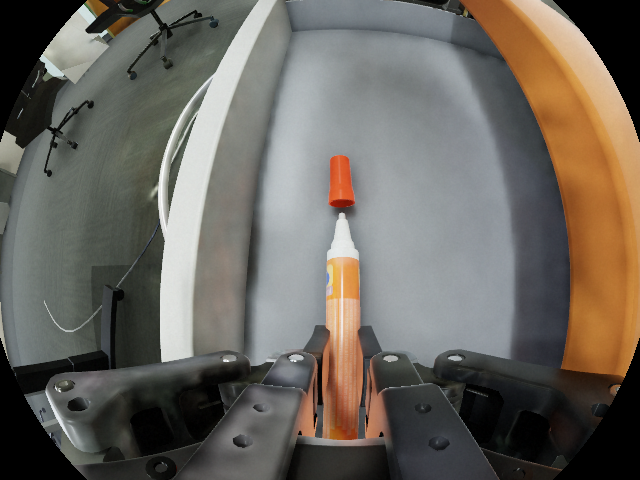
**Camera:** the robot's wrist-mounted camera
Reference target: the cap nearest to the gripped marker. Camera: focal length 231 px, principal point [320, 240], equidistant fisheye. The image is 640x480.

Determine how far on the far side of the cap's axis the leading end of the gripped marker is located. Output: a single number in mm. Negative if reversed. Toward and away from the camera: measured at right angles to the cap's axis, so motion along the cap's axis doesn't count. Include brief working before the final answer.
Leading end at [342, 213], cap at [341, 203]
Gap along the axis ≈ 4.4 mm
Pushed straight in, it lands at [341, 206]
Its miss has a component of 2.5 px further from the camera
Scale that way ≈ 0.57 px/mm
Offset = 2.5 / 0.57 = 4.4 mm
So: 4.4
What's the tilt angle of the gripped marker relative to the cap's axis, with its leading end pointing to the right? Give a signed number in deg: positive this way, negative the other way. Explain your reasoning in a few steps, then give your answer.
Leading end at [342, 213]
50 mm back along its center line: [343, 305]
If it were straight, that would be at [344, 305]
The difference has a component of 1.5 px to the left
At about 2.01 px/mm, that's 1.5 / 2.01 = 0.7 mm
Its rear end leans asin(0.7 / 50) = 1° that way, so its leading end points to the right
So: 1
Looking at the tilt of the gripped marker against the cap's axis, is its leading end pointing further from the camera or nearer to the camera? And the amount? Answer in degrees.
16° further
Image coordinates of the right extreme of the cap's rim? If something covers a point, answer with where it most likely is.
[353, 203]
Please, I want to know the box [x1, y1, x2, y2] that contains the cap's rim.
[330, 199, 353, 207]
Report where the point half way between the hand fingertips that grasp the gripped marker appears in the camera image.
[342, 345]
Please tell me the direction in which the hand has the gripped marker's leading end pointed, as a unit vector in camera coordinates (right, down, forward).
[0.03, -0.90, 0.44]
